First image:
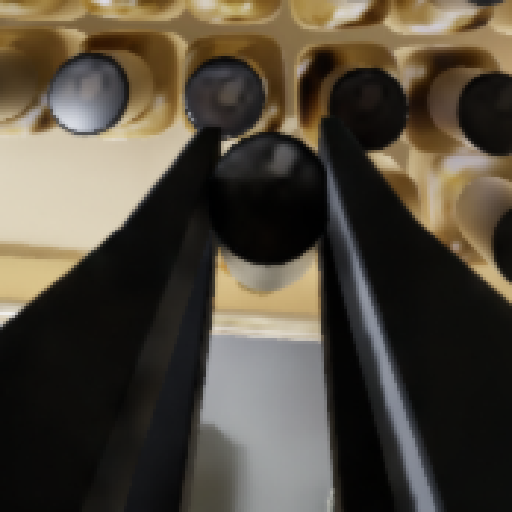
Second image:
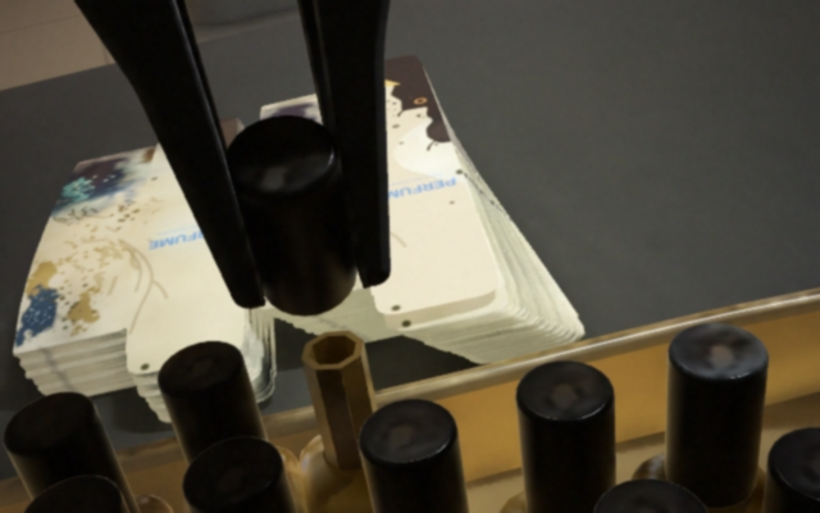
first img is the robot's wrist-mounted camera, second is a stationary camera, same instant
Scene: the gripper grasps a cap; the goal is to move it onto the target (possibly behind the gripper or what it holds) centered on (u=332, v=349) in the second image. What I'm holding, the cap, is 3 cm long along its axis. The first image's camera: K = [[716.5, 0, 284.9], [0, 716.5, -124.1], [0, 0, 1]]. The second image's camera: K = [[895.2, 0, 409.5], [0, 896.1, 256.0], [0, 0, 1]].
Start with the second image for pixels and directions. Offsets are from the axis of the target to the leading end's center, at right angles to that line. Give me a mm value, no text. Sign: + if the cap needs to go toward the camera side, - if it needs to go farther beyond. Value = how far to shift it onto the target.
-10.0

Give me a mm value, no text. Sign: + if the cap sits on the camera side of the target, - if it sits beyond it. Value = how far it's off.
10.0

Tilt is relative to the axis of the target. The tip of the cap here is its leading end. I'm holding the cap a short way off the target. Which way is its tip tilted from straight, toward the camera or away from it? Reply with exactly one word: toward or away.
away

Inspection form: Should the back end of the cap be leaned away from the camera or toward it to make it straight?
The back end should be leaned 22° away from the camera.
